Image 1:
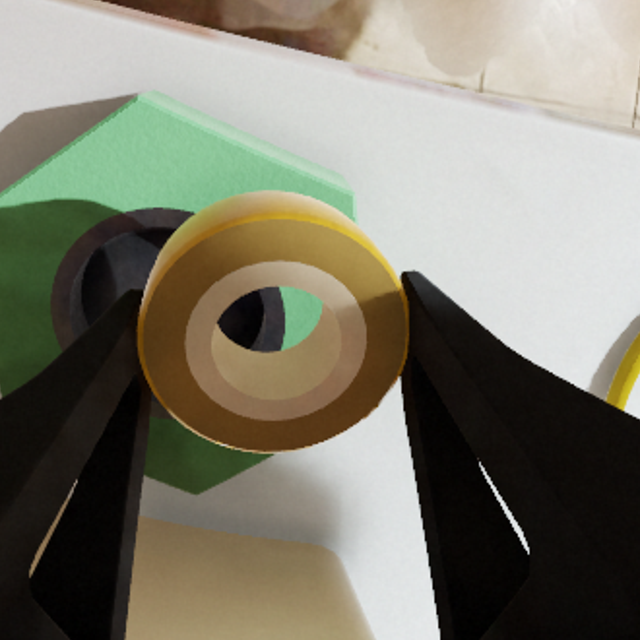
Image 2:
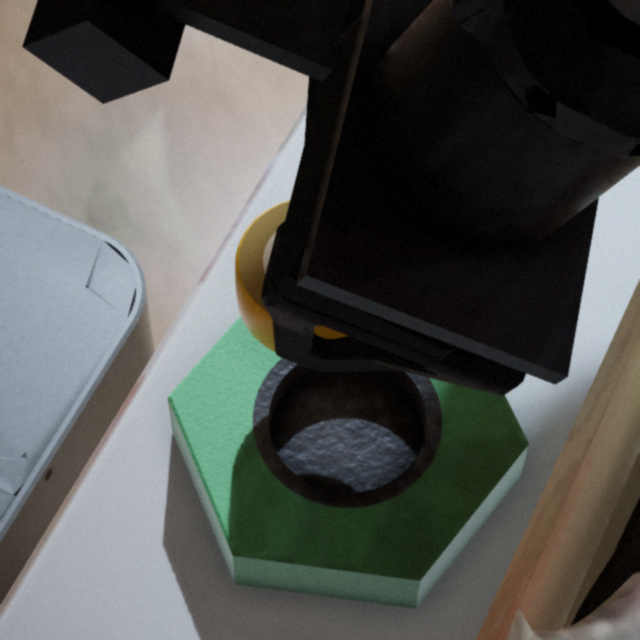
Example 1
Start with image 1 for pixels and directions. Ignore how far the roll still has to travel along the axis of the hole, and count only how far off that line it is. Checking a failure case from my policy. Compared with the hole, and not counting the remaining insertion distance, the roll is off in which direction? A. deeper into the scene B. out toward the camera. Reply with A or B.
B
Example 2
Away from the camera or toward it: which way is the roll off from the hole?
toward
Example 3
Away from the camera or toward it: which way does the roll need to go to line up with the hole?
away
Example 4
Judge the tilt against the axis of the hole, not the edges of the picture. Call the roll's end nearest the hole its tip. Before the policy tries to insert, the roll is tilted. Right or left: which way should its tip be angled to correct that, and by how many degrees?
Right, 3 degrees
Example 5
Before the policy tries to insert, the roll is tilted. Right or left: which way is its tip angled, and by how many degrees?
Left, 3 degrees
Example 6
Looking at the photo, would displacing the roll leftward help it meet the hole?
Yes
